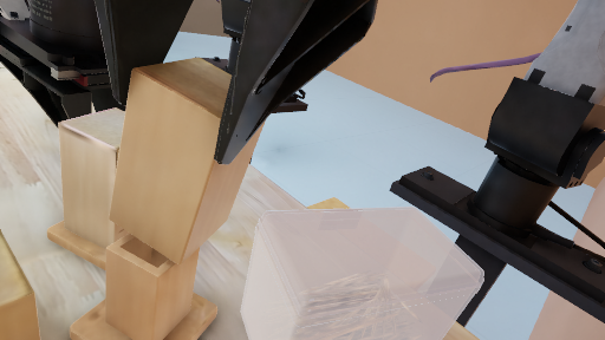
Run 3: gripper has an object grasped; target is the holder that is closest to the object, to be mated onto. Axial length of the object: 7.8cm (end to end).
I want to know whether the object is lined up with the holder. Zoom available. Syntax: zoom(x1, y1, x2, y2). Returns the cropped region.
zoom(90, 0, 430, 340)
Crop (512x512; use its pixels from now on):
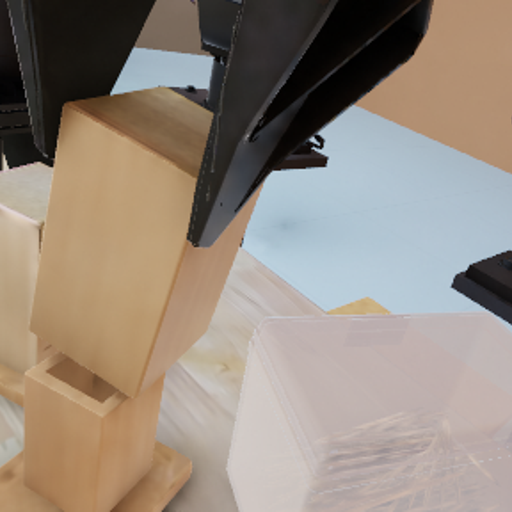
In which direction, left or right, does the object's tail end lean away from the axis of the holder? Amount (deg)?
Right, 6°
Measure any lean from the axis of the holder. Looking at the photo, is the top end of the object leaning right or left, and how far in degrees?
Right, 6°
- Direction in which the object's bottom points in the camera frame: [-0.38, 0.78, 0.49]
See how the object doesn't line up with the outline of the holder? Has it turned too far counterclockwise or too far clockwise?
counterclockwise
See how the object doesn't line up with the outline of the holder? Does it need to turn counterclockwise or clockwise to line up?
clockwise
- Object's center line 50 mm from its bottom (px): [158, 210]
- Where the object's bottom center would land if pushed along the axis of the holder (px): [123, 346]
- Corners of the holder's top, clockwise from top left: [21, 372], [95, 327], [168, 364], [103, 418]
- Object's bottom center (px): [124, 330]
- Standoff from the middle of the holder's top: 7.0 mm
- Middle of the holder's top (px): [99, 368]
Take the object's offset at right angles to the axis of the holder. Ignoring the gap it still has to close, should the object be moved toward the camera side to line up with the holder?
Yes
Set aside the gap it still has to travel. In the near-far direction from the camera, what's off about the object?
It's too far from the camera.
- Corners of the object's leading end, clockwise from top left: [25, 329], [116, 274], [208, 331], [135, 401]
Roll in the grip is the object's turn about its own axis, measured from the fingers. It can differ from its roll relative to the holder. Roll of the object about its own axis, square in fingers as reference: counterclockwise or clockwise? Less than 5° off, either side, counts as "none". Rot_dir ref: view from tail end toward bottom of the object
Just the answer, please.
none
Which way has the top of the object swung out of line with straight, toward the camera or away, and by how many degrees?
Toward the camera, 7°
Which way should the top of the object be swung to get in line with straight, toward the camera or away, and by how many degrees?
Away from the camera, 7°
